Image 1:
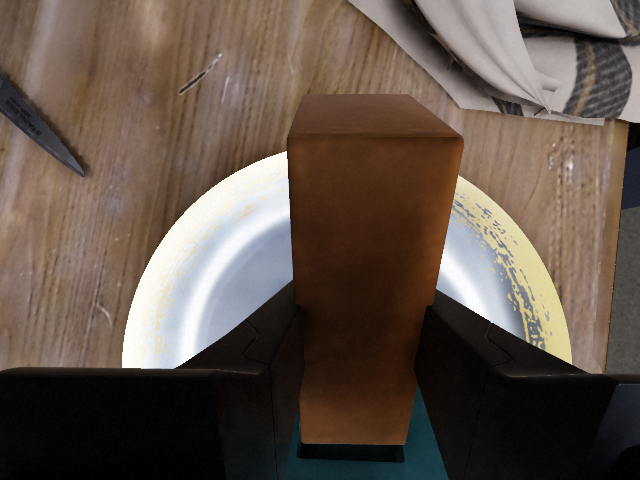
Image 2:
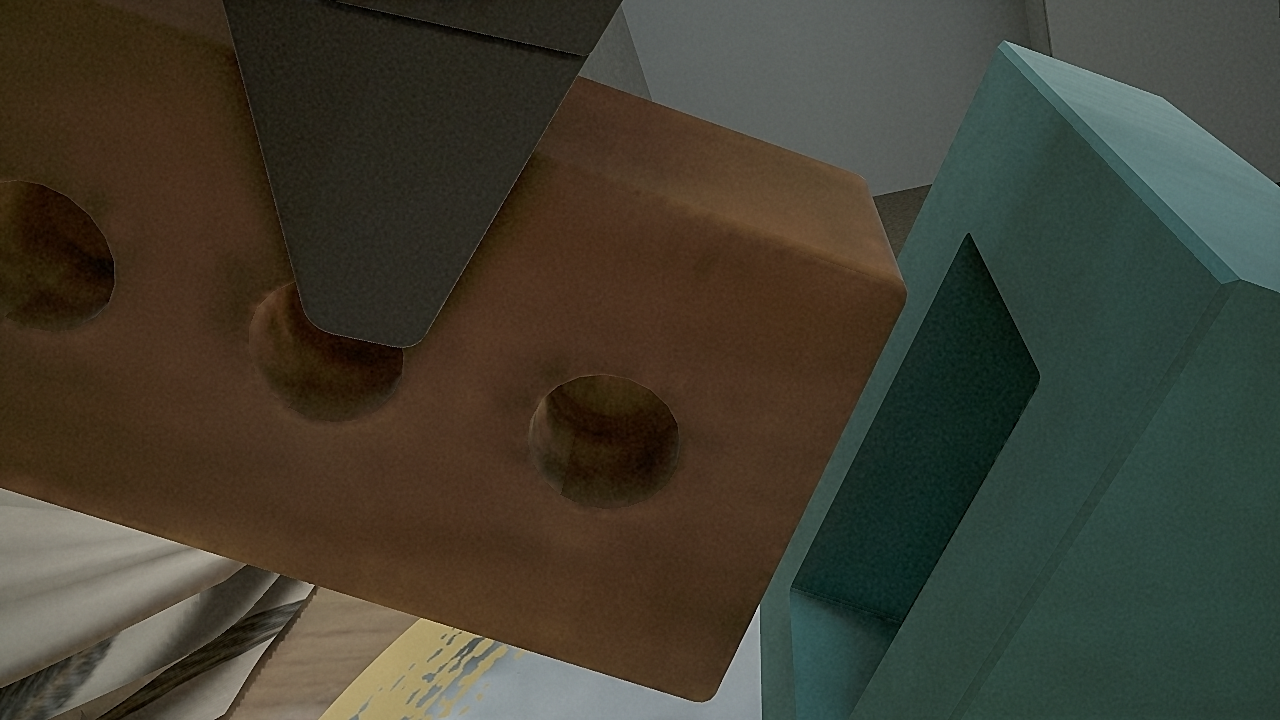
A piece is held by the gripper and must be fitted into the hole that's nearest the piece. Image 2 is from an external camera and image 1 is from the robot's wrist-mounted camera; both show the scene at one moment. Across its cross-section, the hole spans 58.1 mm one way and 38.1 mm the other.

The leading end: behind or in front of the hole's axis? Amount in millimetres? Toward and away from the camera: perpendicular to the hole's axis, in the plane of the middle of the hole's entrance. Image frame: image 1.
5 mm in front
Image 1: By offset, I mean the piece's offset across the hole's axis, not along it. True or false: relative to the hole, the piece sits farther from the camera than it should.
False
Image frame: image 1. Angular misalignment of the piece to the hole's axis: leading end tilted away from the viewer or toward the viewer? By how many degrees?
0 deg
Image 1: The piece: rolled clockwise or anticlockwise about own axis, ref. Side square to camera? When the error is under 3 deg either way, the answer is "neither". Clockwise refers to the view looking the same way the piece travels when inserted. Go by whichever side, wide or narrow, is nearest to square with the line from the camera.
anticlockwise
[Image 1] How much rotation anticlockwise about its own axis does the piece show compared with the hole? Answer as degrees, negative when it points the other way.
1
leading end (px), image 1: (349, 377)
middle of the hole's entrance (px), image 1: (348, 389)
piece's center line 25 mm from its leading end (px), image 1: (351, 330)
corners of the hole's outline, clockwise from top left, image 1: (307, 337), (385, 340), (405, 462), (296, 458)
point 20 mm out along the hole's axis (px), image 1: (350, 355)
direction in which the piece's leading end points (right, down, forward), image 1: [0.00, 0.86, 0.50]
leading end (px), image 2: (793, 437)
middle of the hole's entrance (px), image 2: (887, 507)
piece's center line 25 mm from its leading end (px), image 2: (584, 367)
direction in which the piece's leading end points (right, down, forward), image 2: [0.95, 0.32, 0.08]
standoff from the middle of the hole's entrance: 14 mm
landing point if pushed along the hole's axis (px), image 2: (906, 473)
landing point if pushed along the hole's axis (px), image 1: (347, 400)
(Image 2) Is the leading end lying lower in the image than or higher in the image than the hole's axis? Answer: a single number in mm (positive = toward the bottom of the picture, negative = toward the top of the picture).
-4
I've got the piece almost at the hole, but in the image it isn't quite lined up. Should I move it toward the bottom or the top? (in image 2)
bottom
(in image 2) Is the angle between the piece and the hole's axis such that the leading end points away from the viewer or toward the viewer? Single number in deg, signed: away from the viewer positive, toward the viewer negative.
0
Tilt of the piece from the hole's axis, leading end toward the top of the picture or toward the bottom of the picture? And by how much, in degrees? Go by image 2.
0 deg
